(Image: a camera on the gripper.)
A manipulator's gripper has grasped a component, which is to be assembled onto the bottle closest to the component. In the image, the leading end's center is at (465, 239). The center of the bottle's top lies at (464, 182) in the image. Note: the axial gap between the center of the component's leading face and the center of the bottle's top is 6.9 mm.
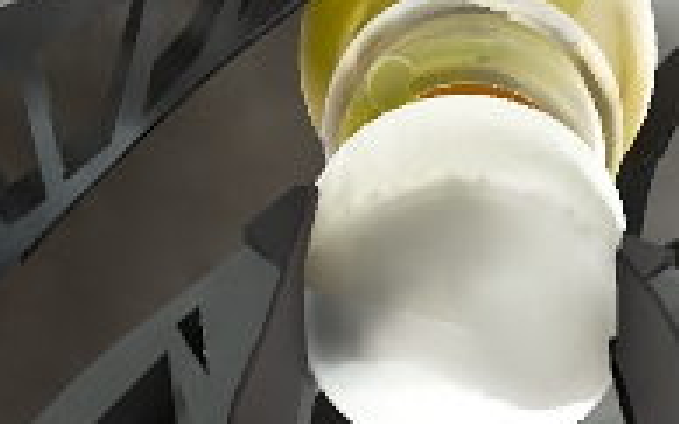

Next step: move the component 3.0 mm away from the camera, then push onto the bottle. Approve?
Not yet. That move goes the wrong way. Tilt the component's tail end 3 degrees towards the camera, pivoting on its leading end. Move the component 3.0 mm towards the camera. Then guide it straight on.
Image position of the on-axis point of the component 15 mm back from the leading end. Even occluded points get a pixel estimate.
(464, 317)
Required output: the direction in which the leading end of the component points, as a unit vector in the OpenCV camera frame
[0.00, -0.50, 0.86]
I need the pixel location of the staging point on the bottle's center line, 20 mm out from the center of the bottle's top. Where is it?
(458, 269)
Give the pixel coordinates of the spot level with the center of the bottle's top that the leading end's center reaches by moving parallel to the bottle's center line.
(467, 210)
